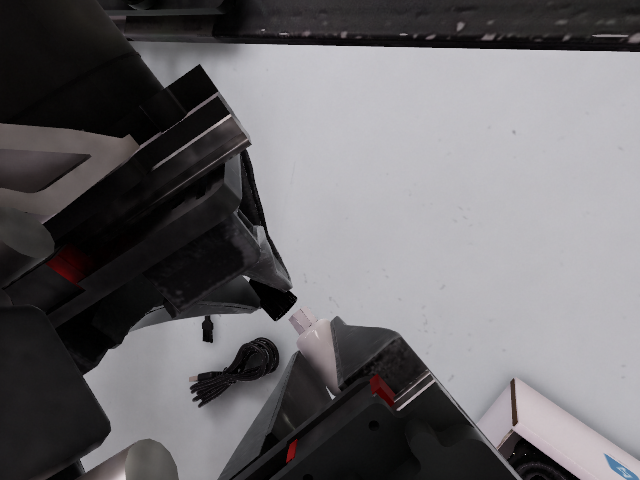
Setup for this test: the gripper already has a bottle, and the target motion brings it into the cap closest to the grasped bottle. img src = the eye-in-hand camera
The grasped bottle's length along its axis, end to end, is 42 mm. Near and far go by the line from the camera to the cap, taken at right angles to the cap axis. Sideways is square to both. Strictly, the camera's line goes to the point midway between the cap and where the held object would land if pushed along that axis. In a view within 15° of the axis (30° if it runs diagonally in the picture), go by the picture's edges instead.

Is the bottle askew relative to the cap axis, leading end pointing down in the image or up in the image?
up
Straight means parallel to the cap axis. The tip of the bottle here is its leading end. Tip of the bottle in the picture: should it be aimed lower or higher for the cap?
lower
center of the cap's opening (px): (286, 310)
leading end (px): (297, 313)
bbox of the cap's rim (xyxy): [277, 300, 296, 320]
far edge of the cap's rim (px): (288, 311)
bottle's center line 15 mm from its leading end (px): (316, 337)
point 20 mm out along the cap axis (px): (315, 338)
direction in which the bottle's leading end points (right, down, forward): [-0.62, -0.72, 0.30]
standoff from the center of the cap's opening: 5.1 mm
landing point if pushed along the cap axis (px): (290, 306)
